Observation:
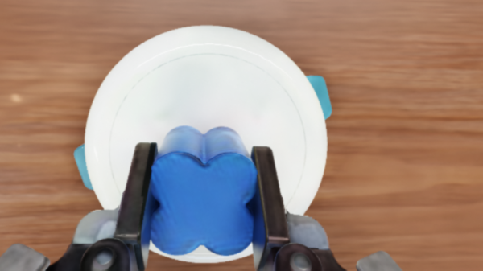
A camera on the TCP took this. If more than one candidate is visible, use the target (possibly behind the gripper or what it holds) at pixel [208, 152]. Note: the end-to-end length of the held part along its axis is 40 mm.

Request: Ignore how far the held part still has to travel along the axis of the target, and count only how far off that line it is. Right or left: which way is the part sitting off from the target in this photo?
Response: left

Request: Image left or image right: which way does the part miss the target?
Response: Image left

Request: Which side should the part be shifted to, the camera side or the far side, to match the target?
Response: The camera side, 4.4 mm.

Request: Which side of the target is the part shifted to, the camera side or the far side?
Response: The far side, 4.4 mm.
